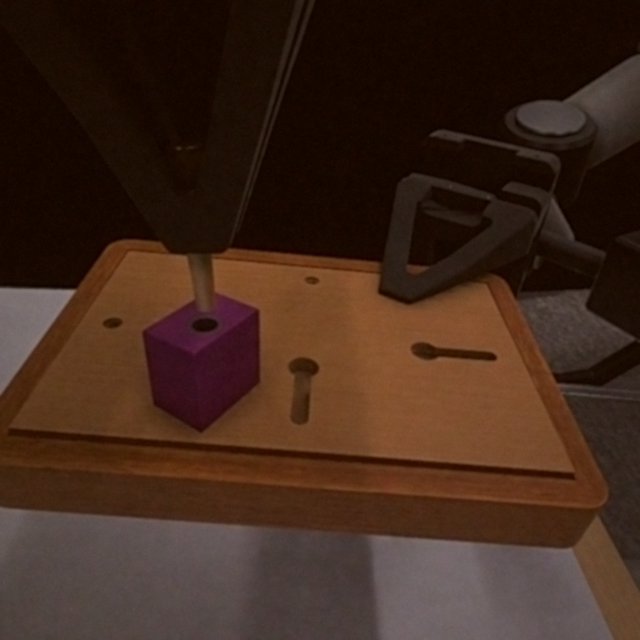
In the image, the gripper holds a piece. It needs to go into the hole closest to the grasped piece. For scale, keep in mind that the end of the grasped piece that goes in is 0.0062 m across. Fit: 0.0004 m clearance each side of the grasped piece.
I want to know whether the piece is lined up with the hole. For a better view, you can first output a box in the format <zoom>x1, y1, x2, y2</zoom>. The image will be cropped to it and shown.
<zoom>140, 250, 260, 370</zoom>
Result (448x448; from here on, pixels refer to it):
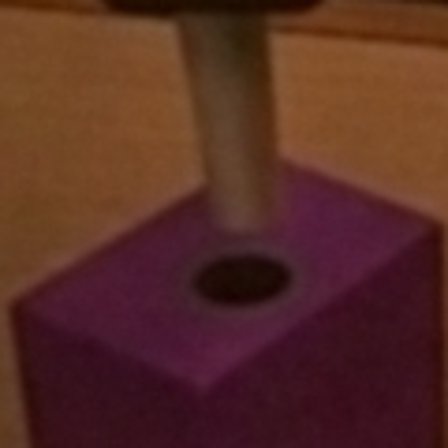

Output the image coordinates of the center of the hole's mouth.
[242, 280]

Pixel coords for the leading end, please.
[248, 214]

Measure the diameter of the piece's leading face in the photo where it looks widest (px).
75 px

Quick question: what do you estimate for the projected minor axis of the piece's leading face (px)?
32 px

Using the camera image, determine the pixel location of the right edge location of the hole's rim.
[293, 276]

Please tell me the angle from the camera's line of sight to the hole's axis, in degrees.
57°

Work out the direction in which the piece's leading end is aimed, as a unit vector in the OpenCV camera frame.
[0.02, 0.88, 0.48]

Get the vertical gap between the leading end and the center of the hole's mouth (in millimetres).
5 mm

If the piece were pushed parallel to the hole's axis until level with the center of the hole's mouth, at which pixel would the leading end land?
[253, 279]

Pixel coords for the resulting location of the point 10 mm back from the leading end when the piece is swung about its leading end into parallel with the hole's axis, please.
[238, 86]

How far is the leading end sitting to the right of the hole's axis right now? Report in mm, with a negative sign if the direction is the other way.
1

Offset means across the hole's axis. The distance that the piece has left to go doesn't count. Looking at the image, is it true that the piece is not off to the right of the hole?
No

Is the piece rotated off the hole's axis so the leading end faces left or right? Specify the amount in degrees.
right, 3°

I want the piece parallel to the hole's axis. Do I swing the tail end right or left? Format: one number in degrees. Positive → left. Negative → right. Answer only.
-3
